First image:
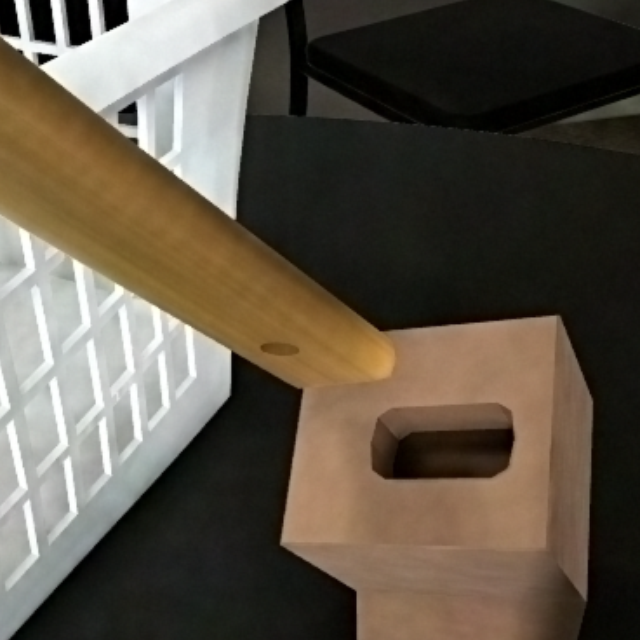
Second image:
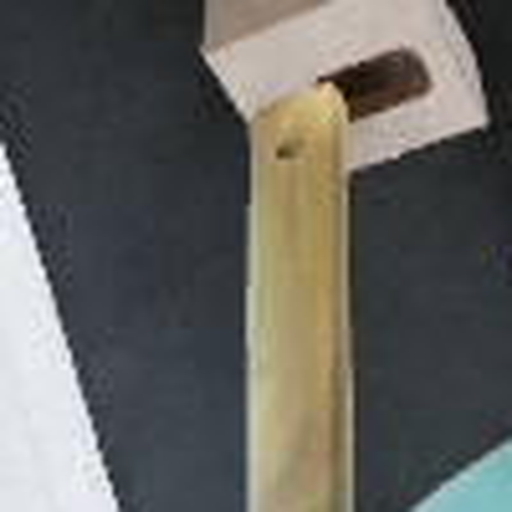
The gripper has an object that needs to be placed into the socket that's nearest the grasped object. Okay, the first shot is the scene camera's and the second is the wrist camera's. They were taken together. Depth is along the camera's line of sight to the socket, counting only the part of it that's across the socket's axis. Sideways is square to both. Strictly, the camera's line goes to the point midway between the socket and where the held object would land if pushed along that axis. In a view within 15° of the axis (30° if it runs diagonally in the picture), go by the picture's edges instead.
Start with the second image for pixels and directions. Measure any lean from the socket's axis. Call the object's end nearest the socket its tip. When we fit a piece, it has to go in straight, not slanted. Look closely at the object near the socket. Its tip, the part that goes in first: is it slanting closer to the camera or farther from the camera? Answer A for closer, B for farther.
A
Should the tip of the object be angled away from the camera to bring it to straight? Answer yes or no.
yes
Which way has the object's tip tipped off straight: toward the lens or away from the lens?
Toward the lens, by 8°.
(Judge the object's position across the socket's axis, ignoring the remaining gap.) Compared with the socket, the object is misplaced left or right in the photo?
Left
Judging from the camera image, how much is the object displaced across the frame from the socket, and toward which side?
14.8 mm toward the left
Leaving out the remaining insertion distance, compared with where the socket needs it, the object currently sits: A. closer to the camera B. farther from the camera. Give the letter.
A
